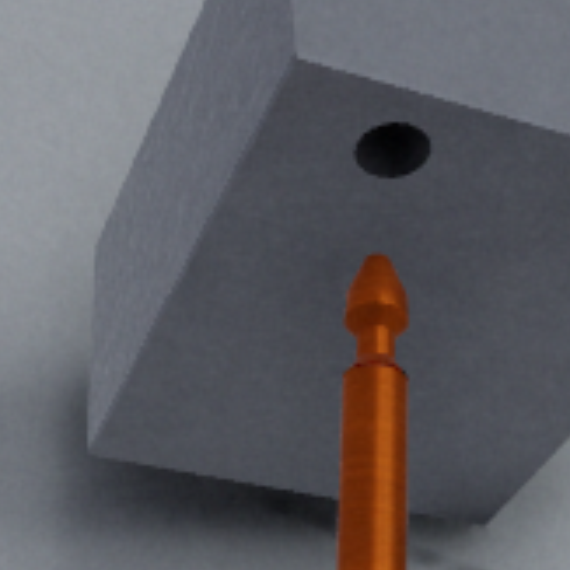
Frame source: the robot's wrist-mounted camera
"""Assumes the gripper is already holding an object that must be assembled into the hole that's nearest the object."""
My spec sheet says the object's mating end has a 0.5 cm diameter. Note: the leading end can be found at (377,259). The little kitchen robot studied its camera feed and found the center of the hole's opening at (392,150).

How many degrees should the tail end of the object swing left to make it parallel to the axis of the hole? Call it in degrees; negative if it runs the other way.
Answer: -6

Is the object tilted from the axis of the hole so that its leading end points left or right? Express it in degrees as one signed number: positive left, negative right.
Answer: -6

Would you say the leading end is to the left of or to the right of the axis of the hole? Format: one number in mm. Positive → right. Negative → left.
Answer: -2.3

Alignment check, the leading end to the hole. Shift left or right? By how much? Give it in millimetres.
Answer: 2.3 mm right

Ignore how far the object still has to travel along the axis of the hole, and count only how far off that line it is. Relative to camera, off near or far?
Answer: Near

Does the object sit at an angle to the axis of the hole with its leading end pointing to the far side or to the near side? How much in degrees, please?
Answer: 3 degrees to the near side

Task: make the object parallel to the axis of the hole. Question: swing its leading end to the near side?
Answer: no

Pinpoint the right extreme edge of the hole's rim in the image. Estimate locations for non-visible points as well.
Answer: (431,146)

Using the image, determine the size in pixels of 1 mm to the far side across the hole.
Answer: 8.0

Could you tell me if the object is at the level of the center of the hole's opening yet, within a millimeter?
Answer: no

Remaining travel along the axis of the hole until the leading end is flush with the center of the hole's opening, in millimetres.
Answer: 16.2 mm

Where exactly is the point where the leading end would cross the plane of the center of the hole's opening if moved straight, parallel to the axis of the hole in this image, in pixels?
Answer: (362,117)
